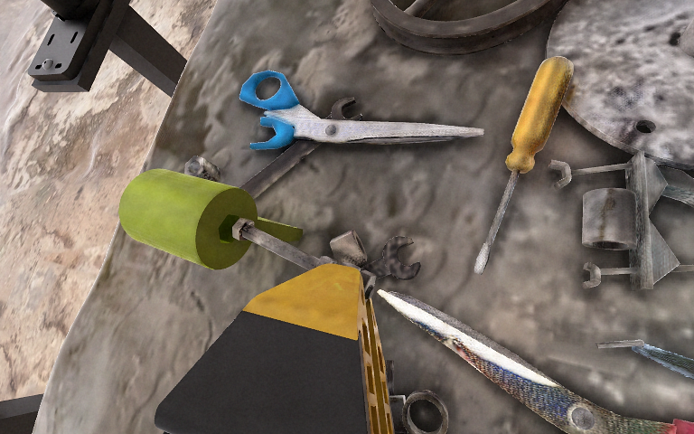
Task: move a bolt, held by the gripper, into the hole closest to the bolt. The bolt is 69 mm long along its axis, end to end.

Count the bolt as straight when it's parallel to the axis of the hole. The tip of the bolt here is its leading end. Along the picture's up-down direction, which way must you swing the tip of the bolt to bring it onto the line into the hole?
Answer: Downward
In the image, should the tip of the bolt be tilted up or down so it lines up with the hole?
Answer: down
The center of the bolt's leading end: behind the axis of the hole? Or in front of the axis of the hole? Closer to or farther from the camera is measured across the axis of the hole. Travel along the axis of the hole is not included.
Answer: In front
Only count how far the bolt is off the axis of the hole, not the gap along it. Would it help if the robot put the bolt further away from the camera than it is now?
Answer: Yes
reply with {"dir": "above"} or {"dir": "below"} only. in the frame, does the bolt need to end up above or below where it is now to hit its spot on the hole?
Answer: {"dir": "below"}
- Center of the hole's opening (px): [229, 229]
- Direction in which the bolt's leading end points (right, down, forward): [-0.86, -0.35, 0.38]
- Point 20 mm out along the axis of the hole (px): [263, 239]
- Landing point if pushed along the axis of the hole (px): [227, 223]
